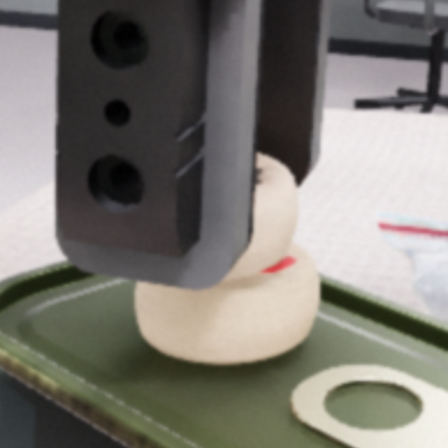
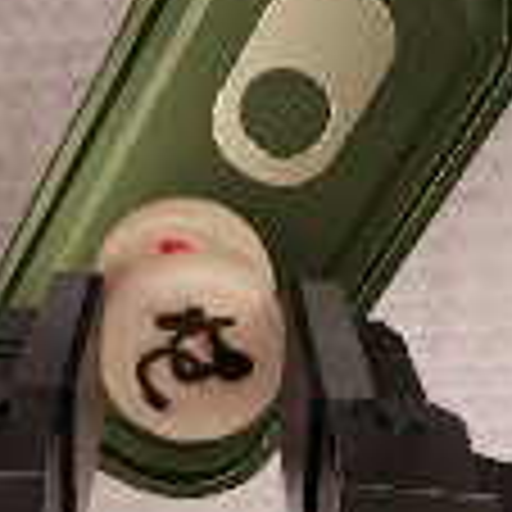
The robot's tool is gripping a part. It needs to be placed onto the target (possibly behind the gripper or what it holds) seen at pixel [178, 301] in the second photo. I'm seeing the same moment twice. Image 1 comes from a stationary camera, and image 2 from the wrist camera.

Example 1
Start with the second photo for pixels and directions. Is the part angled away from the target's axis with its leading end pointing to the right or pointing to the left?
left
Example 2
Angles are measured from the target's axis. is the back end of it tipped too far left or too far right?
right
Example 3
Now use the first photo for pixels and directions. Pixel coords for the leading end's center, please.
(204, 244)
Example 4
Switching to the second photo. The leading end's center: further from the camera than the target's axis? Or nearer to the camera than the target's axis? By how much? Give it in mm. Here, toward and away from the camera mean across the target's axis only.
further, 2.6 mm
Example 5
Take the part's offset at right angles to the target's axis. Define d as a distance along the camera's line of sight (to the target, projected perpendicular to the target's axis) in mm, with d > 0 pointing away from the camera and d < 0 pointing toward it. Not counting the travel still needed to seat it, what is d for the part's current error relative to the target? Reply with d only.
2.6
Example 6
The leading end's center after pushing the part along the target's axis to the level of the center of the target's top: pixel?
(194, 325)
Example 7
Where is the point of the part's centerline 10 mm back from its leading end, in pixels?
(192, 361)
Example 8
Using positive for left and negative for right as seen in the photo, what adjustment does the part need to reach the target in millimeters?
+3.0 mm
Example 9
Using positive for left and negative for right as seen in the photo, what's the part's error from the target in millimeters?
-3.0 mm
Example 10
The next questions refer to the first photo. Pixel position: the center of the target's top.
(232, 256)
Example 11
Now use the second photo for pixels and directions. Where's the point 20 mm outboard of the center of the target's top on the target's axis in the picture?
(157, 364)
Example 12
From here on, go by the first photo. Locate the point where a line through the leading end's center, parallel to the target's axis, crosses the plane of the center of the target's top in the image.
(202, 259)
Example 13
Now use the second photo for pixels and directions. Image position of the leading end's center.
(193, 331)
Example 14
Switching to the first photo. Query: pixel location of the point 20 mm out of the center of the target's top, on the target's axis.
(242, 114)
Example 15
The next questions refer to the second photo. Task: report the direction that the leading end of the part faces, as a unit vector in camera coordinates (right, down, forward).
[0.02, -0.36, 0.93]
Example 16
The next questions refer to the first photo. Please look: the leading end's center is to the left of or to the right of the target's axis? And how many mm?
left, 3.9 mm
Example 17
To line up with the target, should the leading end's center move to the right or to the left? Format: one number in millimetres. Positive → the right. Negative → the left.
3.9
